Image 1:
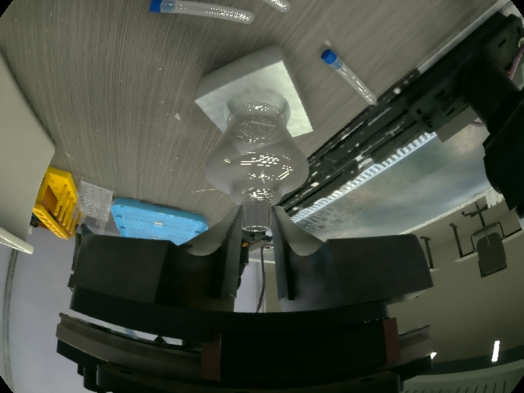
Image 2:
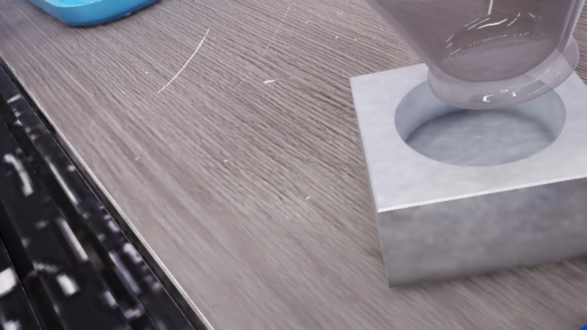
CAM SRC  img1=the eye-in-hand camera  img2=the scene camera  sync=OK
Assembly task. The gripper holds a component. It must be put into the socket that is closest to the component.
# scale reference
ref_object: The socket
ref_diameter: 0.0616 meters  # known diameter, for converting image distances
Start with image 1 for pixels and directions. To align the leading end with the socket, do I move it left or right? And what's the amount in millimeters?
right, 0.3 mm
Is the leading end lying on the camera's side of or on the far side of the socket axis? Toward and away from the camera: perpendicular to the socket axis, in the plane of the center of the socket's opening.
camera's side
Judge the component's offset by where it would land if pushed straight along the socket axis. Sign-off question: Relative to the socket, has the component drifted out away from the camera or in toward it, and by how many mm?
In toward the camera, 8.2 mm
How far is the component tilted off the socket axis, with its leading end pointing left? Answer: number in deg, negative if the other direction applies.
-1
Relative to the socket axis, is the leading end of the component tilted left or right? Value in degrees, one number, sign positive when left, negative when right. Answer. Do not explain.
-1
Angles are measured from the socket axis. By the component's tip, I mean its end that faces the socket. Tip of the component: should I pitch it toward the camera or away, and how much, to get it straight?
Away, 10°
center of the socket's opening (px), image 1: [257, 114]
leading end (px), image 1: [257, 121]
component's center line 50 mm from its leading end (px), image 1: [256, 175]
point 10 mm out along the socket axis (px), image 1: [257, 121]
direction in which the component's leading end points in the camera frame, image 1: [0.00, -0.95, 0.32]
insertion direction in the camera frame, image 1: [-0.02, -0.87, 0.48]
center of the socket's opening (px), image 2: [476, 112]
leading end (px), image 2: [500, 70]
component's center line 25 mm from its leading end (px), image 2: [488, 5]
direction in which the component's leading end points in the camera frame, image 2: [0.35, 0.77, 0.54]
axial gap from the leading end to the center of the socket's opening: 19.0 mm
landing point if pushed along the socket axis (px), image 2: [499, 113]
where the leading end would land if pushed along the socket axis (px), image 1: [256, 107]
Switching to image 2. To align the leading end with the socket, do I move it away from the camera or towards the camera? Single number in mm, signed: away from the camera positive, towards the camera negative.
1.1
